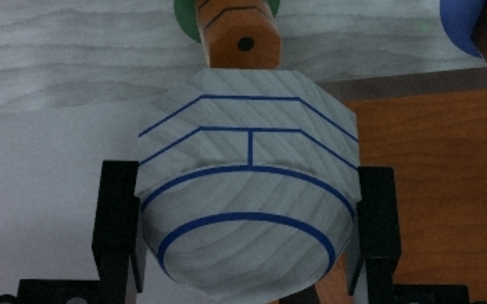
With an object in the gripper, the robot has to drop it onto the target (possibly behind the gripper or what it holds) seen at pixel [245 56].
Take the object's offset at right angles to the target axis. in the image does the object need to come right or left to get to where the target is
right
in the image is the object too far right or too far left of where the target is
too far left
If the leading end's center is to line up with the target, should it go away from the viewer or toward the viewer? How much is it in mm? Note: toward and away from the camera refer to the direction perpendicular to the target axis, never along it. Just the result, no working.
1.2 mm toward
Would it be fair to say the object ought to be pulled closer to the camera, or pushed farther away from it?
pulled
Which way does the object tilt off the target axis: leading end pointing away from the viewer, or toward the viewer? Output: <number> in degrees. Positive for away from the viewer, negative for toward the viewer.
-10
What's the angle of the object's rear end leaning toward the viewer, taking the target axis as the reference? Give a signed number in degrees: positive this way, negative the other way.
-10
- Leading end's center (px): (248, 136)
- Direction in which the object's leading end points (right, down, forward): [-0.02, -0.79, 0.61]
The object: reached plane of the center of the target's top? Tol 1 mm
No
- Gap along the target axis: 22.5 mm
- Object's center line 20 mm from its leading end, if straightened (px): (270, 213)
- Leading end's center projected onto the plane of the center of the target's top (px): (228, 66)
